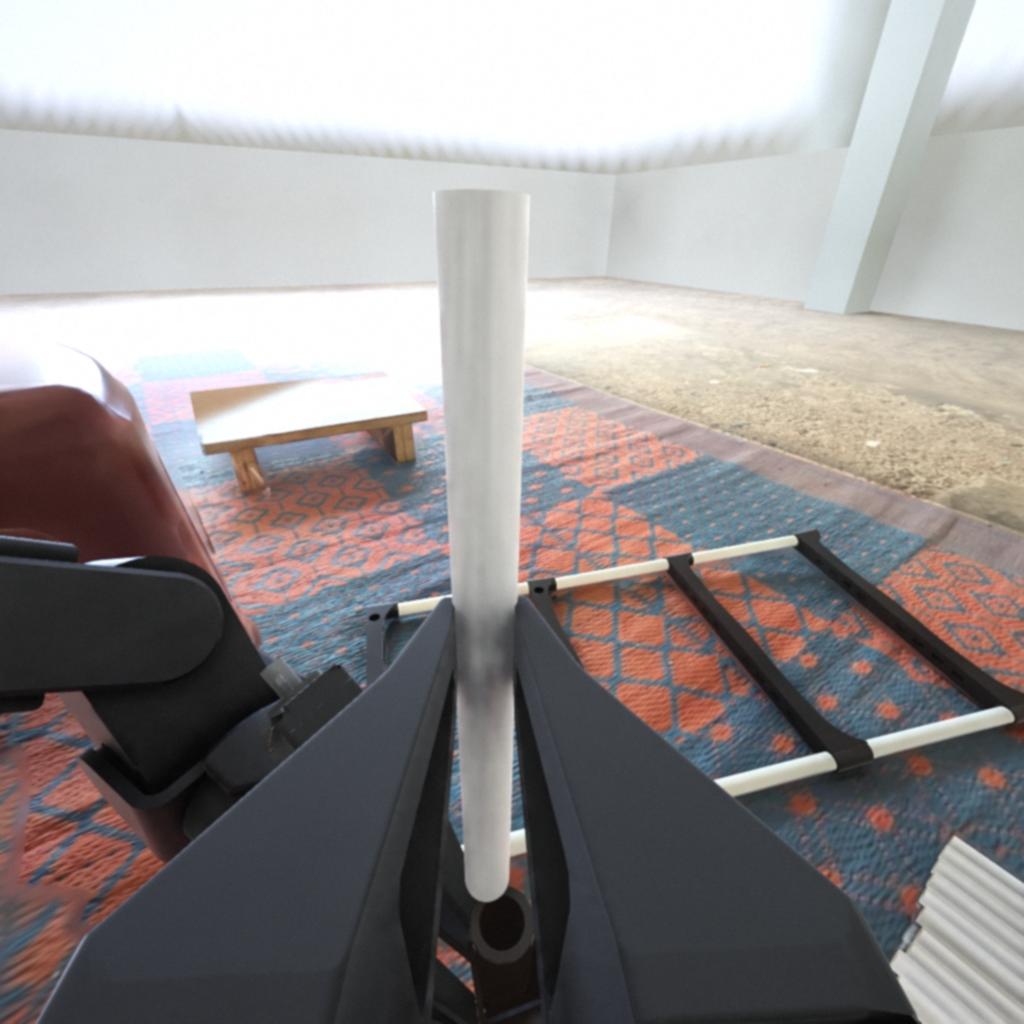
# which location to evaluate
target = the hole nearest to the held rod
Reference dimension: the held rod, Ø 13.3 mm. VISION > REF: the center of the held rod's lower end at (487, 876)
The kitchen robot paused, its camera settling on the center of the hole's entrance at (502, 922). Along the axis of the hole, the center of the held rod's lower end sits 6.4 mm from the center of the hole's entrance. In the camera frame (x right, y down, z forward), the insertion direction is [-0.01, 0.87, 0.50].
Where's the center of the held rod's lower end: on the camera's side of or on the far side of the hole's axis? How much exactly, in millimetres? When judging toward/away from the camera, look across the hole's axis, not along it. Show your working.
Leading end at (487, 876), hole at (502, 922)
Gap along the axis ≈ 6.4 mm
Pushed straight in, it lands at (487, 886)
Its miss has a component of 35.8 px away from the camera
Scale that way ≈ 3.87 px/mm
Offset = 35.8 / 3.87 = 9.3 mm
=> 9.3 mm to the far side
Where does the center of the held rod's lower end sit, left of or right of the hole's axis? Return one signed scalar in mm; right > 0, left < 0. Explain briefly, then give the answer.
Leading end at (487, 876), hole at (502, 922)
Gap along the axis ≈ 6.4 mm
Pushed straight in, it lands at (487, 886)
Its miss has a component of 14.4 px left
Scale that way ≈ 3.29 px/mm
Offset = 14.4 / 3.29 = 4.4 mm
=> -4.4
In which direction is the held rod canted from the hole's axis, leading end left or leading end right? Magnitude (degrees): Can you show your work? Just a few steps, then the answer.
Leading end at (487, 876)
50 mm back along its center line: (486, 772)
If it were straight, that would be at (485, 778)
The difference has a component of 1.1 px right
At about 3.89 px/mm, that's 1.1 / 3.89 = 0.3 mm
Its top leans asin(0.3 / 50) = 0° that way
=> 0°
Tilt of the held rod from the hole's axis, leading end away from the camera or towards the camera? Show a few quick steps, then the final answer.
If it were straight, the held rod would be seen about 24° from end-on
It's seen about 26° from end-on
Its top leans 26 - 24 = 2° away from the camera, so its leading end points towards the camera
=> Towards
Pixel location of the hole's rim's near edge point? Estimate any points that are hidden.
(502, 951)
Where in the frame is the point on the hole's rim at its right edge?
(524, 921)
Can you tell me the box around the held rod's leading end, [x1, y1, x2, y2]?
[465, 853, 508, 901]
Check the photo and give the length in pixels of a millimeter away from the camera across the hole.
4.1
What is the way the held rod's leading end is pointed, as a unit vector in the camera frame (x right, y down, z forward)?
[-0.02, 0.88, 0.47]
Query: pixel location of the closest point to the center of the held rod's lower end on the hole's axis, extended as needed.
(502, 911)
